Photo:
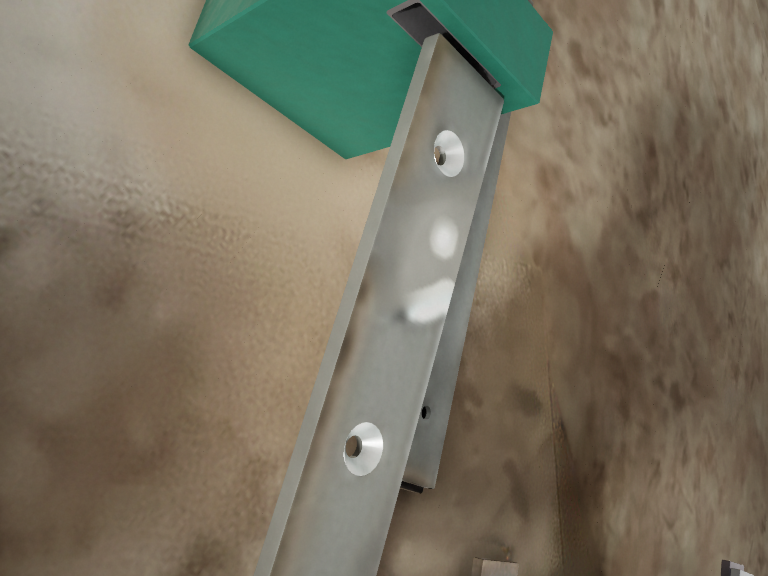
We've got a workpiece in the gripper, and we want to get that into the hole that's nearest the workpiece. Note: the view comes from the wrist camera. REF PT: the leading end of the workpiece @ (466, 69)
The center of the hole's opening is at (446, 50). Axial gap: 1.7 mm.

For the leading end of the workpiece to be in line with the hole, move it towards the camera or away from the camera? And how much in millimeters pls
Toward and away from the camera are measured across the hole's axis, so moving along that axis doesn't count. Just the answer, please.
2.2 mm towards
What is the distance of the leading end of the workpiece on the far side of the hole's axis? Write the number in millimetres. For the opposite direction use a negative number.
+2.2
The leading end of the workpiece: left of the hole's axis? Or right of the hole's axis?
right
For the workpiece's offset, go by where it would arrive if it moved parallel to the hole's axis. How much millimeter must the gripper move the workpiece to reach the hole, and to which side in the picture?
5.1 mm to the left
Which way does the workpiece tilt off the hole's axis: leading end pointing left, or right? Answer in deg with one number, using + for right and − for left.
+2.5
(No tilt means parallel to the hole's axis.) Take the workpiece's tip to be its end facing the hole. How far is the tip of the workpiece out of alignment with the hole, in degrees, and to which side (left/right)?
2.5 degrees, right
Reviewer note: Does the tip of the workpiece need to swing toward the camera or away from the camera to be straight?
The tip needs to swing 1.7° away from the camera.
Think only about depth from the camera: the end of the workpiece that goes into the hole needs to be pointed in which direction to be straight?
Away from the camera
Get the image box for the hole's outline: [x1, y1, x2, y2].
[390, 1, 498, 92]
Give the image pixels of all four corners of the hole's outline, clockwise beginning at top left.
(390, 15), (418, 1), (498, 83), (470, 92)
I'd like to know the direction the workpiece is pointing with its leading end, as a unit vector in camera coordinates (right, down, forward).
[0.28, -0.92, 0.28]
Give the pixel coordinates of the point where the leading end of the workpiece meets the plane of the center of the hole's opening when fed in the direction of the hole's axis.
(468, 62)
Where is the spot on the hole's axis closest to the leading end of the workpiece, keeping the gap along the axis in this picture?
(444, 57)
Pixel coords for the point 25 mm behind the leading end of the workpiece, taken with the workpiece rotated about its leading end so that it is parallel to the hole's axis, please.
(442, 172)
